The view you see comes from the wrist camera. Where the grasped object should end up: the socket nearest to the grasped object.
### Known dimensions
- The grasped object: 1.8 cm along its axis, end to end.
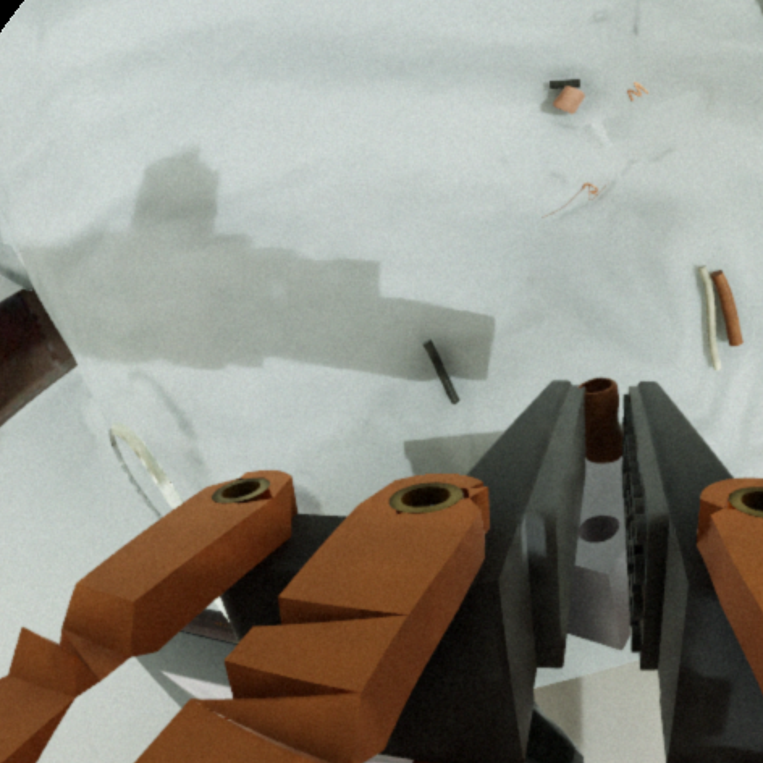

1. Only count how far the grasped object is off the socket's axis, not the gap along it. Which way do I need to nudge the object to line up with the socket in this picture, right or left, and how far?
Left, 4 mm

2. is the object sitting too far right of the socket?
yes

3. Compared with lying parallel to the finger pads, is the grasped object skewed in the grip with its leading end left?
no

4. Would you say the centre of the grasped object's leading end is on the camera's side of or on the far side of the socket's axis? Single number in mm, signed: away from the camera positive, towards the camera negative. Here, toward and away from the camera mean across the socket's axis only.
-4

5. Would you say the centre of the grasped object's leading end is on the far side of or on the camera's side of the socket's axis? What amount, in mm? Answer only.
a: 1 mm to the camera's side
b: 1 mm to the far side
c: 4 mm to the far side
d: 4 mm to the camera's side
d

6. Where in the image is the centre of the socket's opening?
[599, 528]

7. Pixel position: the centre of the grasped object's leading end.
[606, 455]

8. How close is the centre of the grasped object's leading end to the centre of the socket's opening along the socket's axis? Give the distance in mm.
25 mm

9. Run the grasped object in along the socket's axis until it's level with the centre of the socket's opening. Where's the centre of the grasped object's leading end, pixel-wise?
[618, 537]

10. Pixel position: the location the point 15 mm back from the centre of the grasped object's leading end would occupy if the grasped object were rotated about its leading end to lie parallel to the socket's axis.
[597, 395]
